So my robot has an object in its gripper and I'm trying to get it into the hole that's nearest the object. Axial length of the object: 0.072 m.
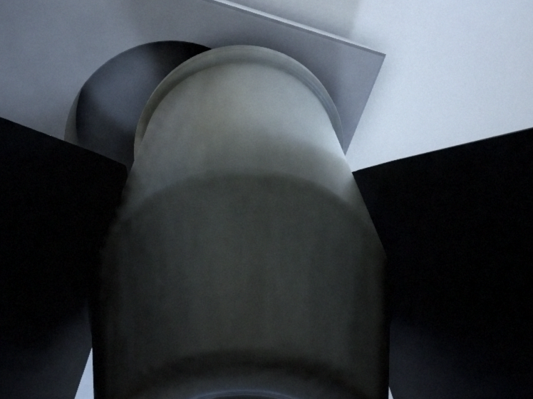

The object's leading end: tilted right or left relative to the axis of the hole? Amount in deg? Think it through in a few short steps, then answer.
Leading end at [238, 147]
50 mm back along its center line: [245, 301]
If it were straight, that would be at [302, 289]
The difference has a component of 57.9 px left
At about 7.79 px/mm, that's 57.9 / 7.79 = 7.4 mm
Its rear end leans asin(7.4 / 50) = 9° that way, so its leading end points right
Answer: Right, 9°
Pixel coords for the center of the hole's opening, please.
[170, 146]
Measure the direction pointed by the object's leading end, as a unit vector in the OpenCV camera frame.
[0.00, -0.36, 0.93]
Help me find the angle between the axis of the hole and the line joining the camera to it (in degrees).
22°
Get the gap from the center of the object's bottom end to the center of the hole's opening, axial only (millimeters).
3.9 mm
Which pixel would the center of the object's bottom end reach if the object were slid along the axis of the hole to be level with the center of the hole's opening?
[235, 140]
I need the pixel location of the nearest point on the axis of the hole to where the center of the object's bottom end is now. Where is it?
[171, 153]
